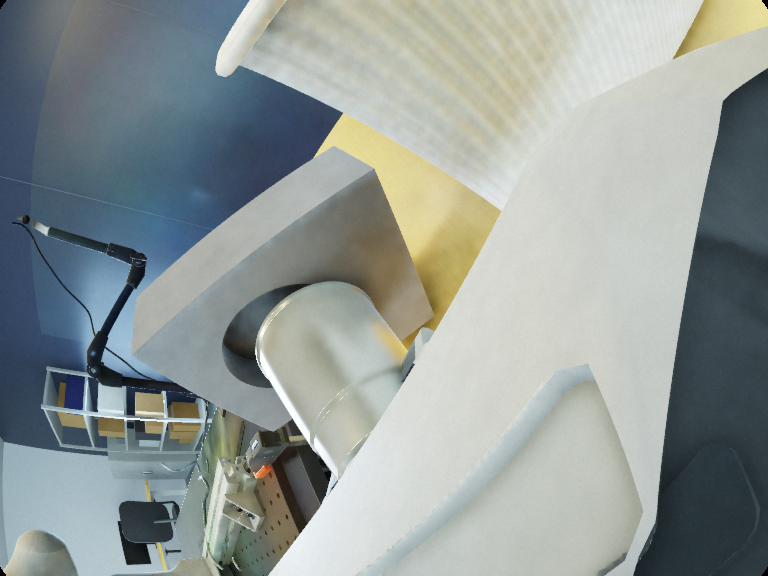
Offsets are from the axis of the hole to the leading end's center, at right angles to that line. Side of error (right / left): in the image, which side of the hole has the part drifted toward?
Right
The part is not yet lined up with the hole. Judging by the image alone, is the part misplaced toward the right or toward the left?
Toward the right
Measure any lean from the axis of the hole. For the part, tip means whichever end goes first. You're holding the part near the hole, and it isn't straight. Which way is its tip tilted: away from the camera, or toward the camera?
away
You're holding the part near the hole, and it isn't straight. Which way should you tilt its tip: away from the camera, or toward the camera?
toward
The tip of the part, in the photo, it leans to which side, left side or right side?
left
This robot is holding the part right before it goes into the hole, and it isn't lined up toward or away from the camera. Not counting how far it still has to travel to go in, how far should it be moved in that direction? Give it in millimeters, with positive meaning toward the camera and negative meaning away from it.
+3 mm
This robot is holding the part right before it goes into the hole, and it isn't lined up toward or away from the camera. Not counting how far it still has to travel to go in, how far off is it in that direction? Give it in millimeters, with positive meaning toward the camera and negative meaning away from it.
-3 mm
